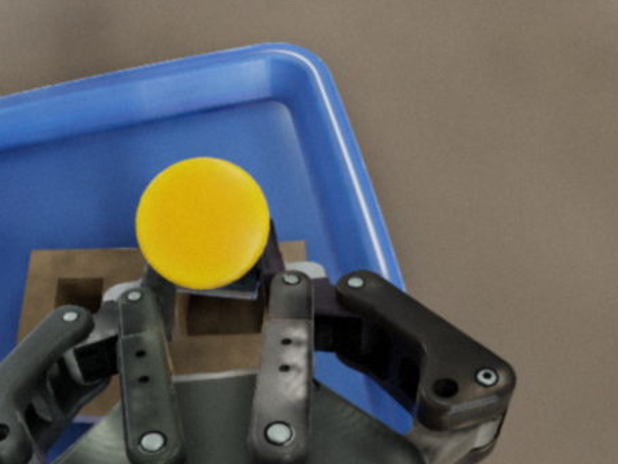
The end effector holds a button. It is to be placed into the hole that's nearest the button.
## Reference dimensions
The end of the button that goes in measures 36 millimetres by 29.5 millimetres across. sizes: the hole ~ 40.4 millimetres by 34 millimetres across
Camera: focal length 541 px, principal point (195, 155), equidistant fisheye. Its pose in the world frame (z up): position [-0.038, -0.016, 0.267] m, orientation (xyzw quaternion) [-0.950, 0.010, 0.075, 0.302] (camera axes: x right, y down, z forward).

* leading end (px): (221, 263)
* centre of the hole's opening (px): (220, 299)
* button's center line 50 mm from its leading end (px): (210, 239)
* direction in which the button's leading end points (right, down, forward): [0.12, 0.35, 0.93]
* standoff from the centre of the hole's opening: 27.5 mm
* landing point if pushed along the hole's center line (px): (227, 287)
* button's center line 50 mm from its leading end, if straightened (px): (205, 203)

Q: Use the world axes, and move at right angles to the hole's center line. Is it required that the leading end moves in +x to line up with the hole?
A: no

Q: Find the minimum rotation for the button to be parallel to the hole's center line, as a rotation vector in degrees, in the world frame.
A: [-15, -2, 0]

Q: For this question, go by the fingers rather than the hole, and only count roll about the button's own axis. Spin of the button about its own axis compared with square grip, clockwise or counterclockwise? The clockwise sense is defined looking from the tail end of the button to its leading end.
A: clockwise

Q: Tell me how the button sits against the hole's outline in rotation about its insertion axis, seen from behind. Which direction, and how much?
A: Clockwise, 7 degrees

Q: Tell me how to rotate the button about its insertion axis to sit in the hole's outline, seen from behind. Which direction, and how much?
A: Counterclockwise, 7 degrees

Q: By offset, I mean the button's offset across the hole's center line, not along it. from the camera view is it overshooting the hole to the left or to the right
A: to the right

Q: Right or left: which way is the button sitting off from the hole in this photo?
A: right

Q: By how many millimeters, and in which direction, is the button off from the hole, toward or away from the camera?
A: 4.9 mm away from the camera

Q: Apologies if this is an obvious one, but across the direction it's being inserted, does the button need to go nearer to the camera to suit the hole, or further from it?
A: nearer

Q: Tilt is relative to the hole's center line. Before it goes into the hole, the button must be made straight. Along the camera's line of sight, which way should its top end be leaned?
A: Away from the camera

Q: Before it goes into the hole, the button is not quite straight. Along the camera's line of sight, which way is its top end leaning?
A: Toward the camera

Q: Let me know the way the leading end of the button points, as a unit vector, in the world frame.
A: [-0.03, 0.25, -0.97]
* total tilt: 15 degrees
